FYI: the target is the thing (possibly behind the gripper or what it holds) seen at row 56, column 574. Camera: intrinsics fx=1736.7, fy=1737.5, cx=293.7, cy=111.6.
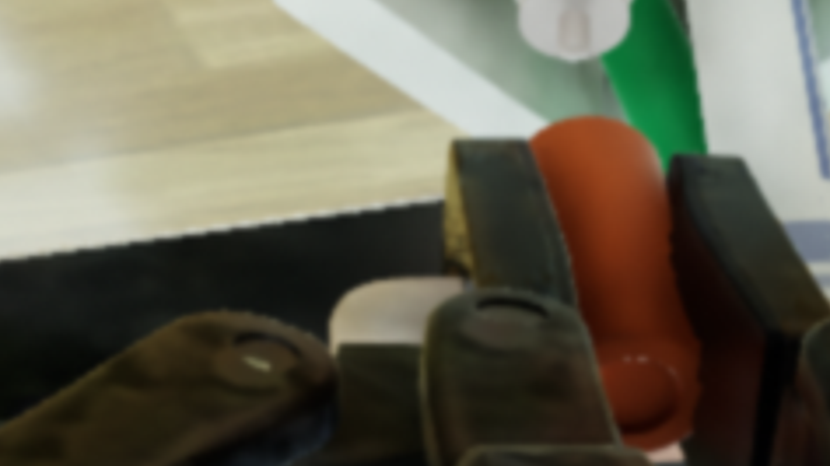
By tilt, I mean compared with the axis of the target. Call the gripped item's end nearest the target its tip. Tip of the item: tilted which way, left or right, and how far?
5° to the left

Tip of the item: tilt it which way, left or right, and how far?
5° to the right

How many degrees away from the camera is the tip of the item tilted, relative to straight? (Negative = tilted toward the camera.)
21°

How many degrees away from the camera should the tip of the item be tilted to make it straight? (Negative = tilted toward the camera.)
-21°

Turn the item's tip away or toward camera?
toward
